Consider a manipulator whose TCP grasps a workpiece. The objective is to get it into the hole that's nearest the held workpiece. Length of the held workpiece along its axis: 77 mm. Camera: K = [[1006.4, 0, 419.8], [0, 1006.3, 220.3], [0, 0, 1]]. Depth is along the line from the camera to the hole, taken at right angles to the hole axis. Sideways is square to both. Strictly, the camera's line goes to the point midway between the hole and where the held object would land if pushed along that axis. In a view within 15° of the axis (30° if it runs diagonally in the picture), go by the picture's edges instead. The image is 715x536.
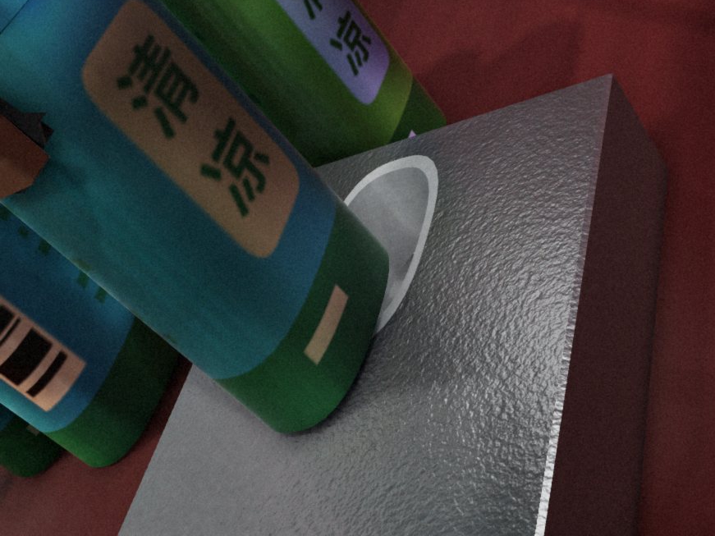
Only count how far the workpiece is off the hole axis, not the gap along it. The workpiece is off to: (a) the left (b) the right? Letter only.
a
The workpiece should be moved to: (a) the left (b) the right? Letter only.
b
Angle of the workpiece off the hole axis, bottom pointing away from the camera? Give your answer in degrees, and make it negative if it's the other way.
-1
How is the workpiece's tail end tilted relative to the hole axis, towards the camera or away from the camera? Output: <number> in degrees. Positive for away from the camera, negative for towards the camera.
1
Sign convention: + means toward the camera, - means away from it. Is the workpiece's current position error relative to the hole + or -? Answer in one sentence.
The error is +.
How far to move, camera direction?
12.5 mm away from the camera.
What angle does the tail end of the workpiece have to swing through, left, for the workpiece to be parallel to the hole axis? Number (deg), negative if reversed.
-1
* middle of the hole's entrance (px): (369, 248)
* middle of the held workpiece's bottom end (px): (328, 331)
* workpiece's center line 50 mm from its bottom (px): (117, 126)
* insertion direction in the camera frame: [0.53, 0.64, 0.56]
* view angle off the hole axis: 57 degrees
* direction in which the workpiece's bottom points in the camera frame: [0.55, 0.64, 0.54]
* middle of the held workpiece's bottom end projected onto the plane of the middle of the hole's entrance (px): (334, 337)
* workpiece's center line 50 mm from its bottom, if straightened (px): (122, 124)
